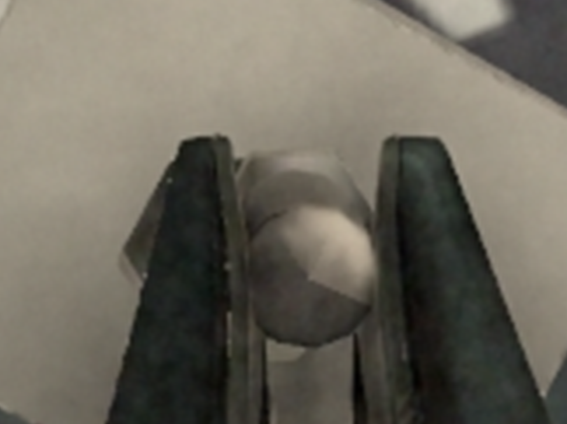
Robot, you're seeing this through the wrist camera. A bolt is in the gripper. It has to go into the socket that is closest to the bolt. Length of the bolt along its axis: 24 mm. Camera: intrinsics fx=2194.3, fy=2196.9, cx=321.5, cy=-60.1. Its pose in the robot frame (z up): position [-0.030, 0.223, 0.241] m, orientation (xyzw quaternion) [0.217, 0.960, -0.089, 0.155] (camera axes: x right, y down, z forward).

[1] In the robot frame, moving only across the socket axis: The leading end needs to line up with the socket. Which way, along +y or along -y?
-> +y
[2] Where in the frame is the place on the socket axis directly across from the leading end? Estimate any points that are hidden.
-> [236, 268]
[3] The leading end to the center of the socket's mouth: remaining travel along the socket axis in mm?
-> Hard to tell from nearly end-on: probably 0 to 17 mm. A side view would settle it.
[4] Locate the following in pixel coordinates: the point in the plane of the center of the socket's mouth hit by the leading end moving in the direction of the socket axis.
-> [287, 212]
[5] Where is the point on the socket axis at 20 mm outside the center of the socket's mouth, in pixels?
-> [241, 285]
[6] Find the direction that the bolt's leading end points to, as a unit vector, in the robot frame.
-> [0.30, -0.29, -0.91]
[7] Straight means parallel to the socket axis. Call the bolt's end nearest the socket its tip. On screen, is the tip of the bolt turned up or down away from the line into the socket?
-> up
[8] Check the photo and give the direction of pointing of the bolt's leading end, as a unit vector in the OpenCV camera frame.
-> [-0.07, -0.03, 1.00]
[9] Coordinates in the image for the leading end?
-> [292, 218]
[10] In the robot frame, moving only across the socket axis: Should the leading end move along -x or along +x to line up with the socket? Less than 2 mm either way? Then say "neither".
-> +x
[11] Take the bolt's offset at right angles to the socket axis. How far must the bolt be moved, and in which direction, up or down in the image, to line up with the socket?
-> 3.5 mm down
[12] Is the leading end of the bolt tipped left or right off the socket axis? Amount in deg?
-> Left, 0.1 degrees
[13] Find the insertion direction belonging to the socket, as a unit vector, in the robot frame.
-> [0.34, -0.21, -0.92]
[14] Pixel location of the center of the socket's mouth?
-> [234, 260]
